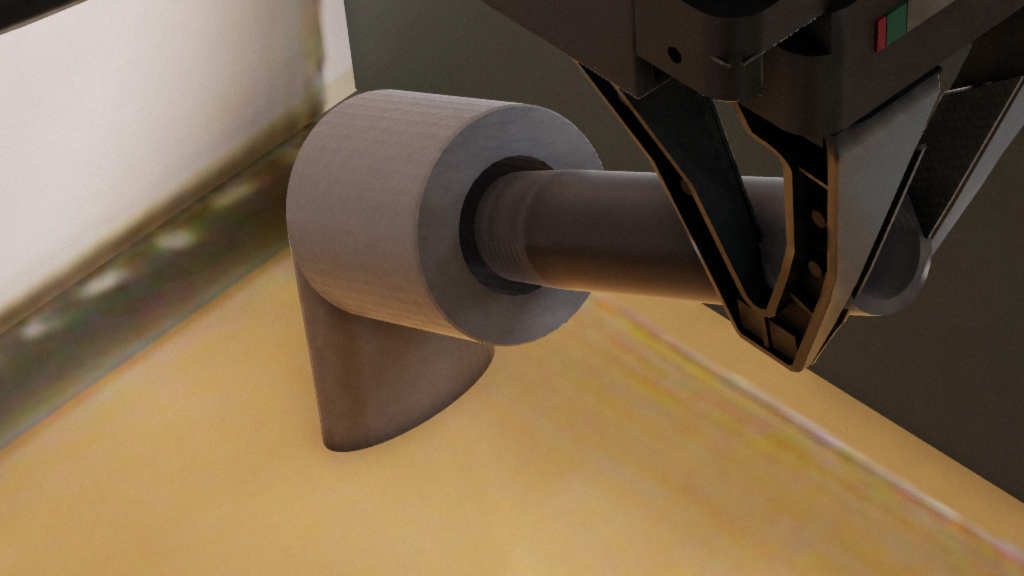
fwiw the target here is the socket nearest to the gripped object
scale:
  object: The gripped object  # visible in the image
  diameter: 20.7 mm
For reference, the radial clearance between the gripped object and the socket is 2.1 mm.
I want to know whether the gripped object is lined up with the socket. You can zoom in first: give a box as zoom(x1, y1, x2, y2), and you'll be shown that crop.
zoom(380, 40, 710, 370)
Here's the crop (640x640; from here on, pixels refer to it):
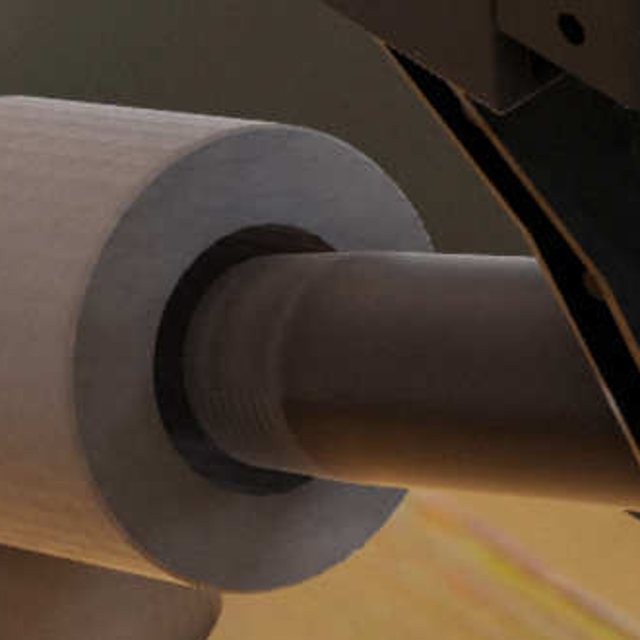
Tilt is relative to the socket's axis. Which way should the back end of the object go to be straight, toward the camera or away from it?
Away from the camera, by 2°.
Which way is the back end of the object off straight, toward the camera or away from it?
Toward the camera, by 2°.
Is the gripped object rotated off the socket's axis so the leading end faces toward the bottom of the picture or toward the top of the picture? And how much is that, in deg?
3° down
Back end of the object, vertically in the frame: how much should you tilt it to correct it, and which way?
3°, down
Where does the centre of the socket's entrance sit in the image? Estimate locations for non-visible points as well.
(265,360)
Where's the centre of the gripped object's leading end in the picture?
(271,361)
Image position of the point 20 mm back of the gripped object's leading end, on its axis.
(398,370)
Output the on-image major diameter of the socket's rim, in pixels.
275
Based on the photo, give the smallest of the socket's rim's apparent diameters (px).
220
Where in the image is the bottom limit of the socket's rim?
(243,496)
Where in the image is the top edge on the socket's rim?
(288,224)
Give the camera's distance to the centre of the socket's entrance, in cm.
51.6 cm
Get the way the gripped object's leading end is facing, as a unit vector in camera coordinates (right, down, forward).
[-0.56, -0.06, 0.83]
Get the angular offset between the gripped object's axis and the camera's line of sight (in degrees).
34
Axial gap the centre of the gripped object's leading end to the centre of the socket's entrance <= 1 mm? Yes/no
Yes
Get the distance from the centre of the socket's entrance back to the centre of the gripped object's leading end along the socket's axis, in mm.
0.8
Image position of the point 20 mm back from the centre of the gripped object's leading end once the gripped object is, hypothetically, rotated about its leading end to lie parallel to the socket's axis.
(404,383)
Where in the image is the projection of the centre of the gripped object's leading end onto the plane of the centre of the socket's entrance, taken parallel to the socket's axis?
(266,360)
